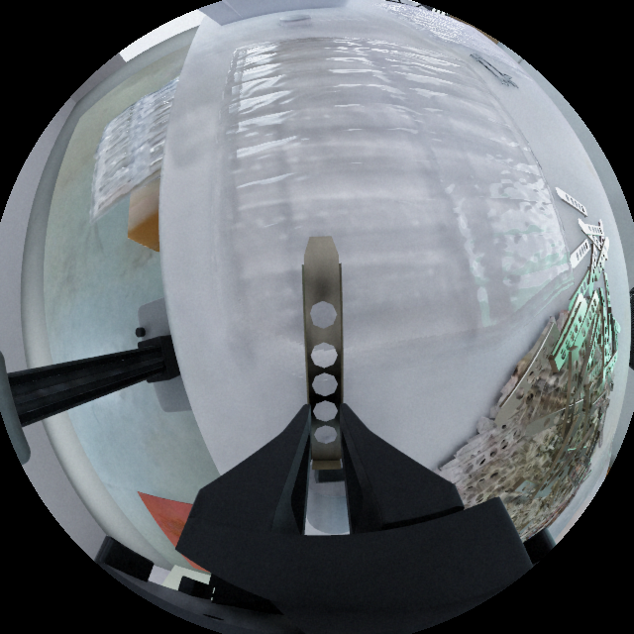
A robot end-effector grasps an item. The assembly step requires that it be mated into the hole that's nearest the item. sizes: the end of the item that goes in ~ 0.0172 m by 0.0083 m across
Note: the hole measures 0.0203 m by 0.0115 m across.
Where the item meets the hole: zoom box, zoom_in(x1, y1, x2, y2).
zoom_in(250, 360, 390, 500)
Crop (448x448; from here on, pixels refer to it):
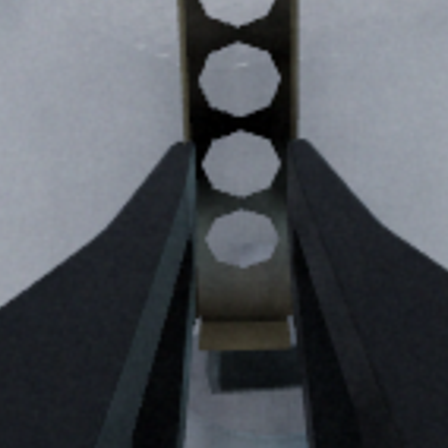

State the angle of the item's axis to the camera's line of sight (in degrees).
45 deg

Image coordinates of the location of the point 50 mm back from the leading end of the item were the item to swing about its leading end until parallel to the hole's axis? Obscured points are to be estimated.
(236, 73)

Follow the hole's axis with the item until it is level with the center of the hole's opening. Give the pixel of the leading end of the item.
(245, 358)

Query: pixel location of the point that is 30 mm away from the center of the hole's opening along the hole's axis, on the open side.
(272, 227)

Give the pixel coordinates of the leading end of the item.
(244, 334)

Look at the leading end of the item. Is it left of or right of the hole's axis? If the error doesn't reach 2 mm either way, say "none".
left

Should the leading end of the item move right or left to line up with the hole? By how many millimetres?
right, 5 mm

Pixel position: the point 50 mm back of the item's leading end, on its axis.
(240, 89)

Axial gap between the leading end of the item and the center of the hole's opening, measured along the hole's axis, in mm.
6 mm

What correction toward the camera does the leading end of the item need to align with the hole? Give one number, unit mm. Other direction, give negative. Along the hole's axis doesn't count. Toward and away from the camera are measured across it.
3

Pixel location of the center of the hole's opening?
(273, 367)

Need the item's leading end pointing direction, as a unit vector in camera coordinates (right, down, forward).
[0.03, 0.99, 0.13]

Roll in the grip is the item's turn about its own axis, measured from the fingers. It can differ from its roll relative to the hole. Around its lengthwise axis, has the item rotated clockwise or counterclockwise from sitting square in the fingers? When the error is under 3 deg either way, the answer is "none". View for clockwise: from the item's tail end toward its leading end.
none

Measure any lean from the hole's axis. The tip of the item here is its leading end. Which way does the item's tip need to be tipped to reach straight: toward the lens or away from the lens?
Toward the lens, by 7°.
